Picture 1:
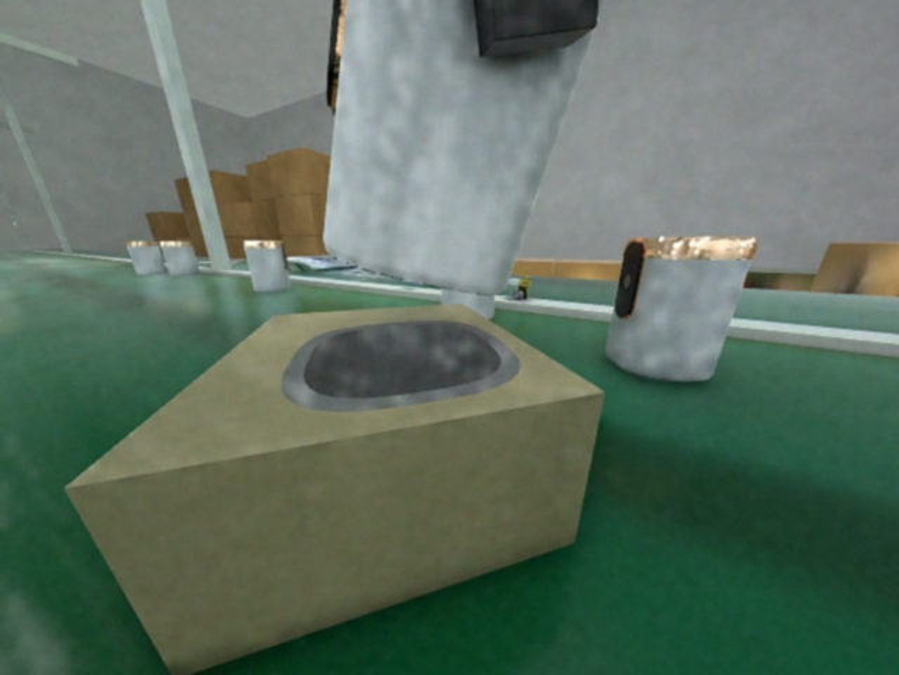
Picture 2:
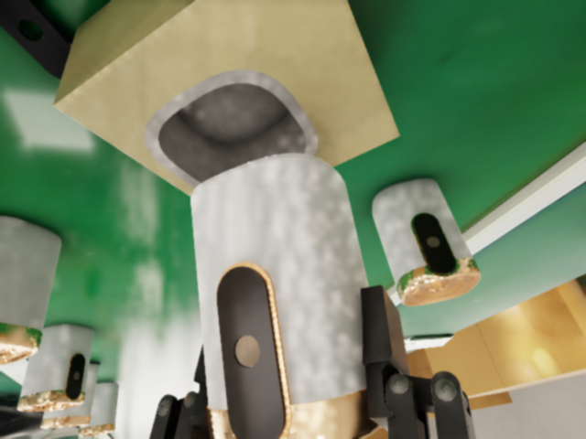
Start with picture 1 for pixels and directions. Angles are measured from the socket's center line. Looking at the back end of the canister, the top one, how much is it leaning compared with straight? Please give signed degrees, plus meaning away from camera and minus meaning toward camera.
-5°
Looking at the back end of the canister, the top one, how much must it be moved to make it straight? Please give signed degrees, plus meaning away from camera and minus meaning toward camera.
+5°
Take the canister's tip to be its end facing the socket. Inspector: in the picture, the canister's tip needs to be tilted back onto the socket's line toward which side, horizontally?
Right
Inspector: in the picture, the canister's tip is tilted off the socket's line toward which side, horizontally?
Left
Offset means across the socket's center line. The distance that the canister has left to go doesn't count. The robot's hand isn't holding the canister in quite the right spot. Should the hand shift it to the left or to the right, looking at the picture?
It should shift it to the left.
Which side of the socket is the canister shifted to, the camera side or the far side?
The far side, 10 mm.
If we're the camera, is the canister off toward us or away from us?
away from us
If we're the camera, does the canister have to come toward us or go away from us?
toward us
